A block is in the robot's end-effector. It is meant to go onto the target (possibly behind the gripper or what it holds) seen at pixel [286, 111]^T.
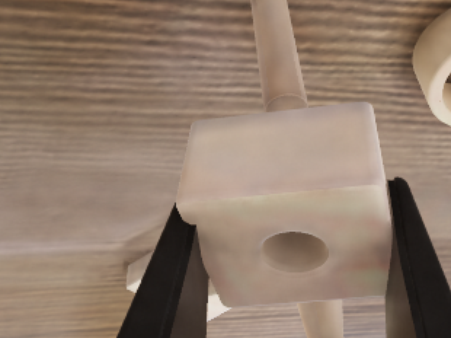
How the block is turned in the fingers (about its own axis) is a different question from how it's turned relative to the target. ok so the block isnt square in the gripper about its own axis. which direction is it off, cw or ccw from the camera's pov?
ccw
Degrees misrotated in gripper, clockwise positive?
-10°
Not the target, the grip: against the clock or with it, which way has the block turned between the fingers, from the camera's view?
against
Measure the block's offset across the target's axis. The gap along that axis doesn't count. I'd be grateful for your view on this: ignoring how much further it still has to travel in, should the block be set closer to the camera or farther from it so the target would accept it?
farther
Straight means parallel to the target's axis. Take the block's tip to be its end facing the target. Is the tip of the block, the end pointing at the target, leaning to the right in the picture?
Yes
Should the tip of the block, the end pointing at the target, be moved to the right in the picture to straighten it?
No
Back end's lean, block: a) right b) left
b
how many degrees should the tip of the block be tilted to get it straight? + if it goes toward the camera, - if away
+4°
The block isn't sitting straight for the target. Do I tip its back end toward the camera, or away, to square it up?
Away
